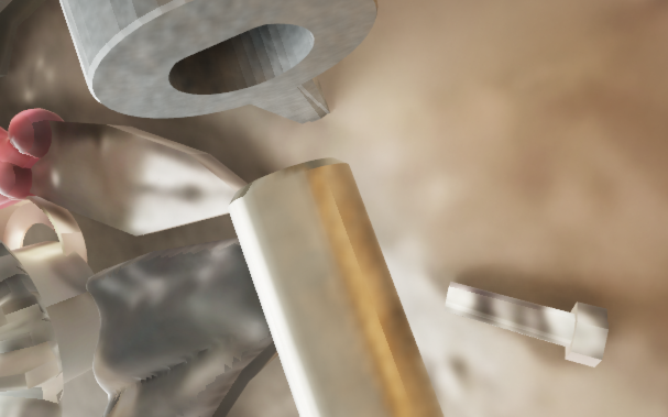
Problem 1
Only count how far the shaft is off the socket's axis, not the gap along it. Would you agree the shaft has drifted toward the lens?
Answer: No

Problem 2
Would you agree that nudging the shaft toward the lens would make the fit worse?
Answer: No

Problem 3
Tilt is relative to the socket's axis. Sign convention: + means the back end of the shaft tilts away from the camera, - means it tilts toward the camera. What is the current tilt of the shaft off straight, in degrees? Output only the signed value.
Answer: -3
